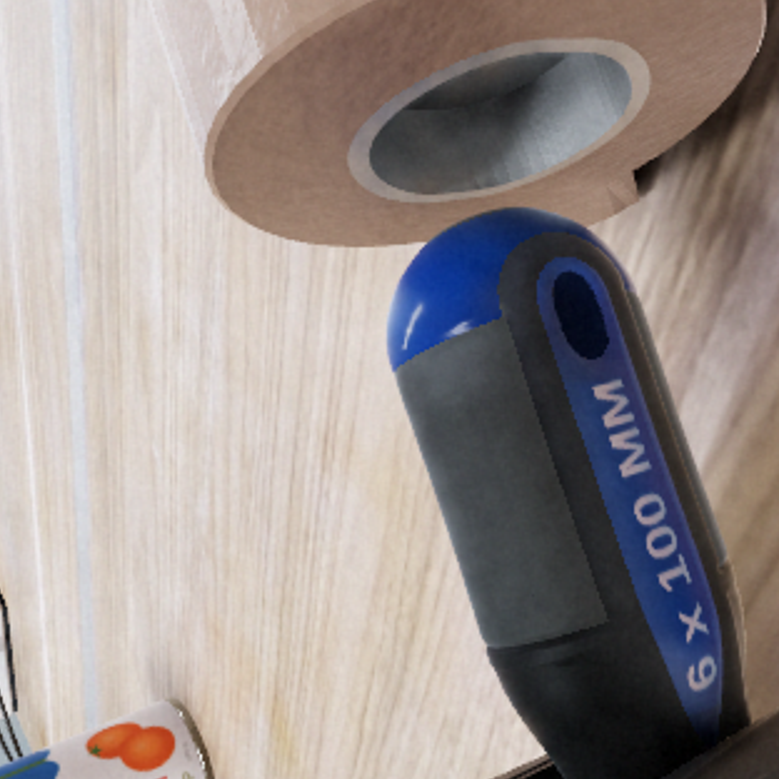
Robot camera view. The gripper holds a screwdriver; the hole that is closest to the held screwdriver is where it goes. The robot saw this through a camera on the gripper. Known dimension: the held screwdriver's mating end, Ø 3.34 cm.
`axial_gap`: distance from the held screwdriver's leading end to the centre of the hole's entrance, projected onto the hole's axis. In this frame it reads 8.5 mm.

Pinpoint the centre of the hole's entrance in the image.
(505, 131)
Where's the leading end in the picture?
(481, 225)
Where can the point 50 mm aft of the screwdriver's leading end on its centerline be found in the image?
(602, 580)
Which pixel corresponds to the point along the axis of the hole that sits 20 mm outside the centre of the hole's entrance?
(557, 275)
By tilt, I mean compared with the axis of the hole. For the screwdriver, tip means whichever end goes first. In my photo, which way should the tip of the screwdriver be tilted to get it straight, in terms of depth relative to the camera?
Away from the camera
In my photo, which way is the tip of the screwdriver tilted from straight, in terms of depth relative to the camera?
Toward the camera
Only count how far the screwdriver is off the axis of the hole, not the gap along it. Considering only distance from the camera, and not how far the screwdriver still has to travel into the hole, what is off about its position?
It is too far from the camera
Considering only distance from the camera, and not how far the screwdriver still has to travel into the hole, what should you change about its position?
Move it closer to the camera
